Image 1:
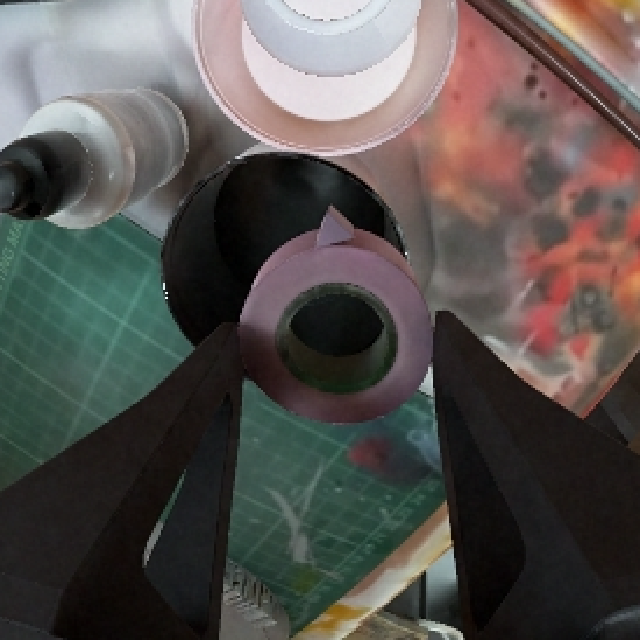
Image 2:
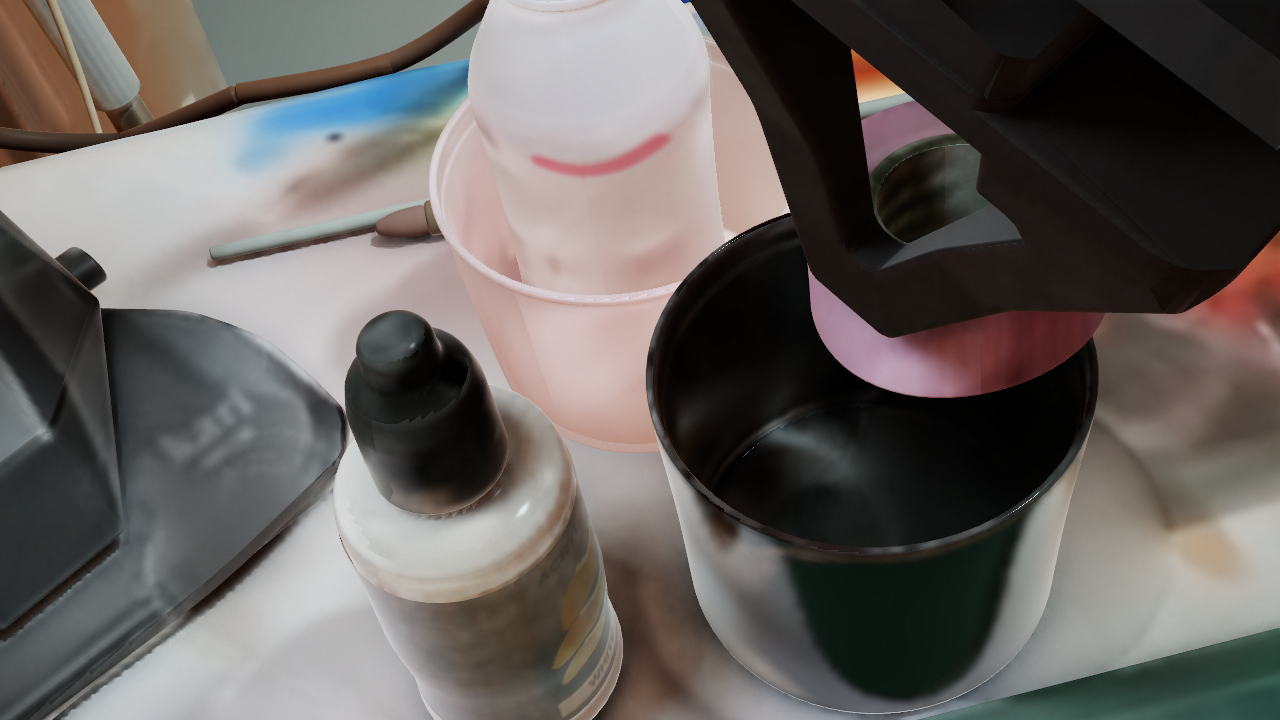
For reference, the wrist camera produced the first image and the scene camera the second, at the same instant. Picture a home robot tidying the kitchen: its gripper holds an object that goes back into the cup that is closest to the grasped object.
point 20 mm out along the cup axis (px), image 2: [866, 269]
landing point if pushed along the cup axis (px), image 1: [336, 299]
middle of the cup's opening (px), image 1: [282, 280]
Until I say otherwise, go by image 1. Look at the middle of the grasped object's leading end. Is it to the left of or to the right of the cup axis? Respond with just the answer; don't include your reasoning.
right
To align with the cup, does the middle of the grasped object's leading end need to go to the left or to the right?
left
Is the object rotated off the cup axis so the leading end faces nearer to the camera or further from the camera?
further
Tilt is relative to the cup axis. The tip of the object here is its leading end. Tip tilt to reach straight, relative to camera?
6° toward the camera.
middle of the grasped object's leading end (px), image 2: [956, 289]
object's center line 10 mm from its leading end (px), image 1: [335, 326]
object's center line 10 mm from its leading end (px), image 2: [953, 238]
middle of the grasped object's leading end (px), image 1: [336, 311]
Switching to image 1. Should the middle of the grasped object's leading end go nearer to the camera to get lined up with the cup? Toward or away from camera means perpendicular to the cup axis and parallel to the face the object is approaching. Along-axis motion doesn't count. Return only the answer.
yes
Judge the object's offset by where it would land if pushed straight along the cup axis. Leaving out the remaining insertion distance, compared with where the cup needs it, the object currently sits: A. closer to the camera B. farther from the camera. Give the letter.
B
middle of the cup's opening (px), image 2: [867, 360]
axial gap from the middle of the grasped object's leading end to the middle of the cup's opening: 0.008 m
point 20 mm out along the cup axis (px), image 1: [273, 314]
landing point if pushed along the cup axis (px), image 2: [953, 322]
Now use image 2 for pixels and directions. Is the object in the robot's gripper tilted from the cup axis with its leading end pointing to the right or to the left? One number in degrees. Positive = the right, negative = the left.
+5
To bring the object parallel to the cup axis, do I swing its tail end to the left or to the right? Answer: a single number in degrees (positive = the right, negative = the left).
+5
